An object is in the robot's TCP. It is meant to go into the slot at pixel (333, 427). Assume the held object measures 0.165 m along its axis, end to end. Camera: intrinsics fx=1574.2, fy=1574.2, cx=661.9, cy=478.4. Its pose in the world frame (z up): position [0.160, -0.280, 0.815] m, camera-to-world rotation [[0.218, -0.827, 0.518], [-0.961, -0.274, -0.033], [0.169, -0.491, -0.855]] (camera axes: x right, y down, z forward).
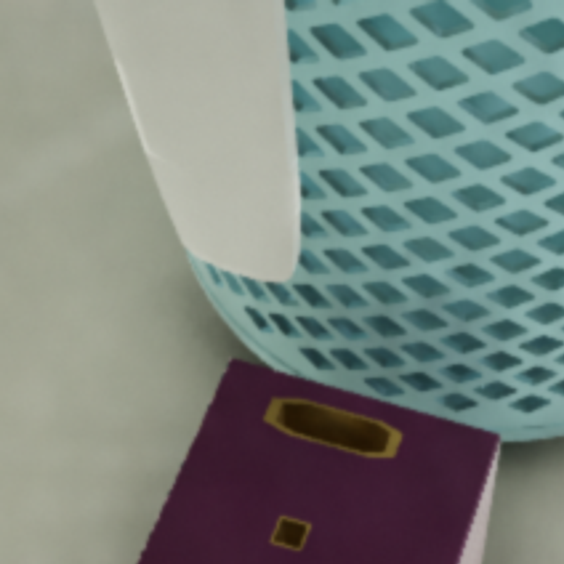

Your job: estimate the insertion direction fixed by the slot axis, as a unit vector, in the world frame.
[0.00, 0.00, -1.00]

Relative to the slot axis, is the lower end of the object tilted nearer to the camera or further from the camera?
Further

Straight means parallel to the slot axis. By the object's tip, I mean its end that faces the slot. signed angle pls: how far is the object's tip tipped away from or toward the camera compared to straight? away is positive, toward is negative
+10°

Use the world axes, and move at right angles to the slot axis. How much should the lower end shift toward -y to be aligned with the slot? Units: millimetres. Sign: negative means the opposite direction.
5.2

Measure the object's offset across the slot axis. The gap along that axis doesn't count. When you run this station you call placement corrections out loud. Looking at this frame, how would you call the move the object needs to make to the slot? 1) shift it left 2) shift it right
2

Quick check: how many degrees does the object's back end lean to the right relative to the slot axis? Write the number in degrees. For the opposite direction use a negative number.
-3

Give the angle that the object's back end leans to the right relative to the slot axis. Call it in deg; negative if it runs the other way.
-3

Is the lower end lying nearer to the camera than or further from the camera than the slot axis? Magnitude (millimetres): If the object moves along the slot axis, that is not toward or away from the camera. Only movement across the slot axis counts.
3.8 mm nearer

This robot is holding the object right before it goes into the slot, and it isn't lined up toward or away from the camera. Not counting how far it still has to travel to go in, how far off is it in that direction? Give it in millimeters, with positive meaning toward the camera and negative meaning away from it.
+3.8 mm

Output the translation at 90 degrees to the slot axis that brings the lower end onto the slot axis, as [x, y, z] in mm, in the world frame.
[6.2, -5.2, 0.0]

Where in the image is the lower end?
(245, 266)

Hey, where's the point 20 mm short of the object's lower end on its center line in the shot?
(214, 138)

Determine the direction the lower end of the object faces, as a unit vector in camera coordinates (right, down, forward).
[-0.14, 0.33, 0.93]

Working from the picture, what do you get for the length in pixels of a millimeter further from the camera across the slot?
8.3

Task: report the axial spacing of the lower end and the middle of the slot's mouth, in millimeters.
32.7

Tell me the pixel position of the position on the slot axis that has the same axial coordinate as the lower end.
(329, 228)

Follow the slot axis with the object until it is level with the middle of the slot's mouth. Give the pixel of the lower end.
(263, 462)
